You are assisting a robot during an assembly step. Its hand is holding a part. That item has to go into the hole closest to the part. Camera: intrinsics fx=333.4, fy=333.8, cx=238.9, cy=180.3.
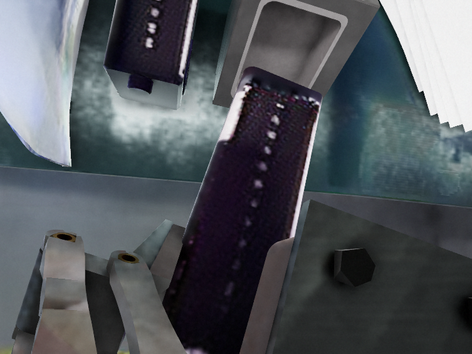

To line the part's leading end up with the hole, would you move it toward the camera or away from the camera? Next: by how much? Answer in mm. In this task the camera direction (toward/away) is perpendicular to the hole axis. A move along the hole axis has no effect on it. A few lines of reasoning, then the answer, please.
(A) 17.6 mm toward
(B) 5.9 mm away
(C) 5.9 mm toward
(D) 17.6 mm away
Leading end at (266, 112), hole at (282, 62)
Gap along the axis ≈ 27.9 mm
Pushed straight in, it lands at (266, 85)
Its miss has a component of 21.7 px away from the camera
Scale that way ≈ 1.23 px/mm
Offset = 21.7 / 1.23 = 17.6 mm
Answer: A
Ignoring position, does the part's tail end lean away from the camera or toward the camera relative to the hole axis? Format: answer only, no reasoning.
Away
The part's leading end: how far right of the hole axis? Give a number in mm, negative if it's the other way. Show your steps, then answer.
Leading end at (266, 112), hole at (282, 62)
Gap along the axis ≈ 27.9 mm
Pushed straight in, it lands at (266, 85)
Its miss has a component of 17.0 px left
Scale that way ≈ 1.46 px/mm
Offset = 17.0 / 1.46 = 11.6 mm
Answer: -11.6
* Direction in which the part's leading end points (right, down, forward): [0.26, -0.85, 0.45]
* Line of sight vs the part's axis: 51°
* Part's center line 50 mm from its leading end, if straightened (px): (268, 172)
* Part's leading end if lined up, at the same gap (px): (284, 89)
